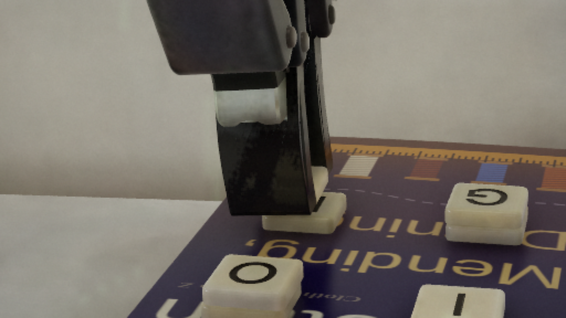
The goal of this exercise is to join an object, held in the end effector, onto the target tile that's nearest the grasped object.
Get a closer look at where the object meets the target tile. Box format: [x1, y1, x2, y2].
[190, 78, 430, 318]
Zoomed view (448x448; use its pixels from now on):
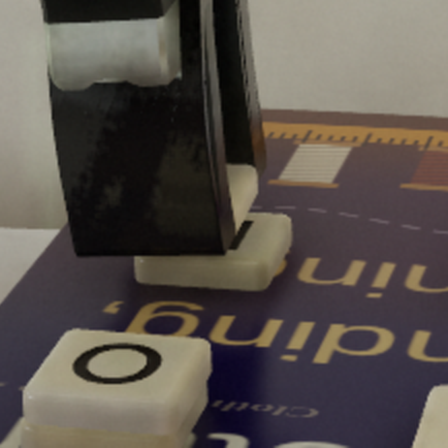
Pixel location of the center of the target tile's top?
[213, 233]
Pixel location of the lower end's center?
[181, 213]
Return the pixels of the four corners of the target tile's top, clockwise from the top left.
[165, 205], [294, 212], [265, 263], [130, 255]
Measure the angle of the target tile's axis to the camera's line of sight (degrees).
68 degrees
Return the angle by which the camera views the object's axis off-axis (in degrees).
69 degrees
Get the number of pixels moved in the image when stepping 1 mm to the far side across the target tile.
2.6
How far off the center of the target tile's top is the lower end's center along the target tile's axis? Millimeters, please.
2.7 mm
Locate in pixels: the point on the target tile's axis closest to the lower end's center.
[213, 215]
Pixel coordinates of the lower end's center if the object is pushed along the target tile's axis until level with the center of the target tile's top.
[182, 230]
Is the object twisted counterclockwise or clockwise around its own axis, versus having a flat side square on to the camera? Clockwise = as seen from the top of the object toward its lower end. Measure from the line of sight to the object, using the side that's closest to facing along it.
Clockwise
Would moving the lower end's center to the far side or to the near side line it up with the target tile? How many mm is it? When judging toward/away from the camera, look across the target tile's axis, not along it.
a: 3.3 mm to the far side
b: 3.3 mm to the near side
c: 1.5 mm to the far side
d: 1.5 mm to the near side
d
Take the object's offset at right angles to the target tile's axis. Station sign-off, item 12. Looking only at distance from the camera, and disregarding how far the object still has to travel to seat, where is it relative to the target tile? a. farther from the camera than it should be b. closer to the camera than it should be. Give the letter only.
a
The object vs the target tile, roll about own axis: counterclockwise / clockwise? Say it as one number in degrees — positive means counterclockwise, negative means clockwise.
2
